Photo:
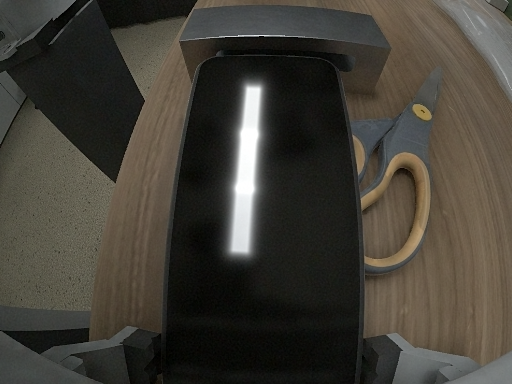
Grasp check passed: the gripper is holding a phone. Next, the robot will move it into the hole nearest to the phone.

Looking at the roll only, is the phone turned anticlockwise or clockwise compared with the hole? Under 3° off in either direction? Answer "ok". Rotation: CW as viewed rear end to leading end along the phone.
ok

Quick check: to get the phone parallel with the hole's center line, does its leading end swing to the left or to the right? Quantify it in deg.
0°

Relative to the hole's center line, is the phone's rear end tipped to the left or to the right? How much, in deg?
0°

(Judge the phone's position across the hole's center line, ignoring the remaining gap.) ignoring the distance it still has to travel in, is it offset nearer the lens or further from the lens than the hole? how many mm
nearer the lens, 2.9 mm

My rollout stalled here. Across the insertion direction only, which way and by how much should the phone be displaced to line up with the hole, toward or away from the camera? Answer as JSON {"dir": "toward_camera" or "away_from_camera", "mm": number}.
{"dir": "away_from_camera", "mm": 2.9}

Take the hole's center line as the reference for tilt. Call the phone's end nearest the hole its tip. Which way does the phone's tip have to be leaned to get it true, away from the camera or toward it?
Away

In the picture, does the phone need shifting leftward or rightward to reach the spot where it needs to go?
It needs shifting rightward.
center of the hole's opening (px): [286, 58]
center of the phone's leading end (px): [268, 58]
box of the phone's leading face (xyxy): [210, 53, 324, 66]
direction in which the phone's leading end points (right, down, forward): [0.03, -0.95, 0.32]
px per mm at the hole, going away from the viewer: 1.4
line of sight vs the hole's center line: 36°
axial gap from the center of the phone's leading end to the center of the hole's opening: 3.4 mm
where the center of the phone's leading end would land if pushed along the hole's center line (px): [267, 55]
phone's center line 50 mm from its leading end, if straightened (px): [267, 129]
